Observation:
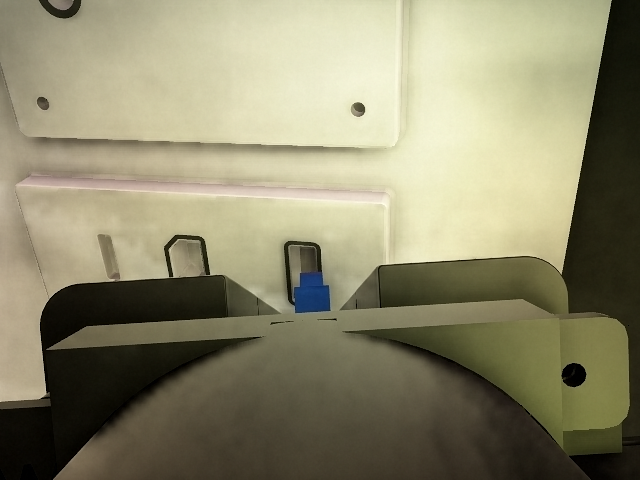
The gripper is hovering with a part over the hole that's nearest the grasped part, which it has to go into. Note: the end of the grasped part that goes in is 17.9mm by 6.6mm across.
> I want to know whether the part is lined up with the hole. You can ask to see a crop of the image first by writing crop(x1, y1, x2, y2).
crop(260, 220, 390, 350)
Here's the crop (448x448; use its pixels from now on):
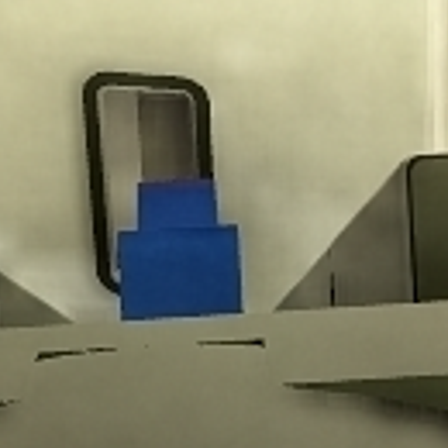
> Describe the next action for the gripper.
Swing the part's rear end 12.7 degrees left and 5.4 degrees to the far side, pivoting on its leading end. Move the part 4.9 mm left and 3.2 mm to the near side. Then guide it straight in.
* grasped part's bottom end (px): [181, 269]
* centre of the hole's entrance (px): [151, 190]
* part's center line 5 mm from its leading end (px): [182, 302]
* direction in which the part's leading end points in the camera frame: [-0.04, -0.47, 0.88]
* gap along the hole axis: 4.7 mm
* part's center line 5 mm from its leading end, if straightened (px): [168, 302]
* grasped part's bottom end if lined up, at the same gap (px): [139, 219]
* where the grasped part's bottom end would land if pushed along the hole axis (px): [192, 239]
